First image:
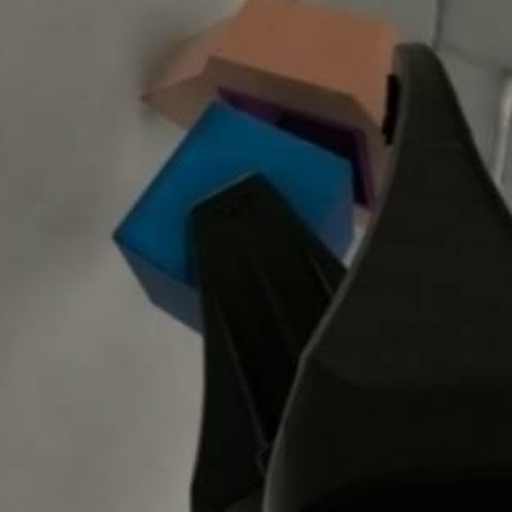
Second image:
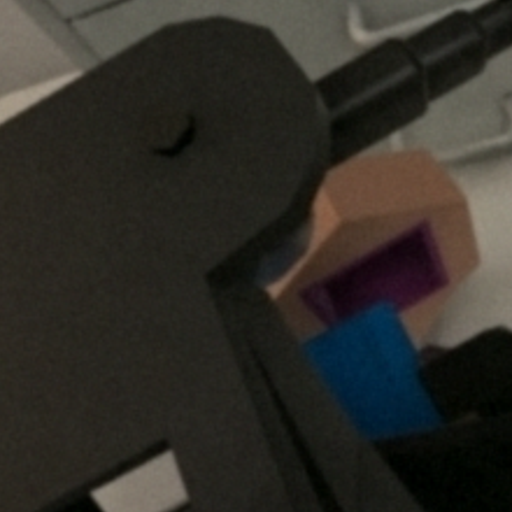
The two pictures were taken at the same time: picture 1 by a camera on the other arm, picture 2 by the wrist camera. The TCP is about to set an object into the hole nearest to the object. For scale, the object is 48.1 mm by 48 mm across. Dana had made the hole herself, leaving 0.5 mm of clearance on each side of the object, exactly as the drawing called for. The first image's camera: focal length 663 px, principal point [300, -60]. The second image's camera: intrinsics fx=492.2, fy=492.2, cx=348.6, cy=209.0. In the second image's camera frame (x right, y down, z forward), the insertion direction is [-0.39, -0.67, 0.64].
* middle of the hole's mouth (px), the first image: [299, 152]
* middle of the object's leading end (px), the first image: [286, 169]
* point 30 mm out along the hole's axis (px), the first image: [262, 227]
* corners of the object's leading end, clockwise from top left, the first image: [212, 97], [352, 161], [356, 237], [234, 175]
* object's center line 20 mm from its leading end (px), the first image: [253, 224]
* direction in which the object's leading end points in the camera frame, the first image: [0.49, -0.61, 0.62]
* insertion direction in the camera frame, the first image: [0.41, -0.64, 0.65]
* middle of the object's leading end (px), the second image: [341, 350]
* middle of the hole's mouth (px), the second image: [381, 288]
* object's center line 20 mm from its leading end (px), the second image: [362, 400]
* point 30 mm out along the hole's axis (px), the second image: [415, 349]
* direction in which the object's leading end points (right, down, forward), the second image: [-0.40, -0.72, 0.57]
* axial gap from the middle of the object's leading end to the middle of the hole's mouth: 19.3 mm
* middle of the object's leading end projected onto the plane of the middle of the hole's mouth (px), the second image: [322, 310]
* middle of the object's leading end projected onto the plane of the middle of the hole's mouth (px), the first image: [310, 119]
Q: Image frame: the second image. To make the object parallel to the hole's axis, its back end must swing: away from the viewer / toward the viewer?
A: toward
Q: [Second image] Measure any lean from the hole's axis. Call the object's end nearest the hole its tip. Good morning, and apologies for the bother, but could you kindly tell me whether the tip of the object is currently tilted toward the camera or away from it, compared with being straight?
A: Toward
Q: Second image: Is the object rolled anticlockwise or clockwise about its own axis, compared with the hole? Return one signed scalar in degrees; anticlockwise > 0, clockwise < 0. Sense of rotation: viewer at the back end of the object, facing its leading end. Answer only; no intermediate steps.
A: -5
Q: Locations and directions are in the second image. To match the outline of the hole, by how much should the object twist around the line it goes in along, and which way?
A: Anticlockwise, 5°.
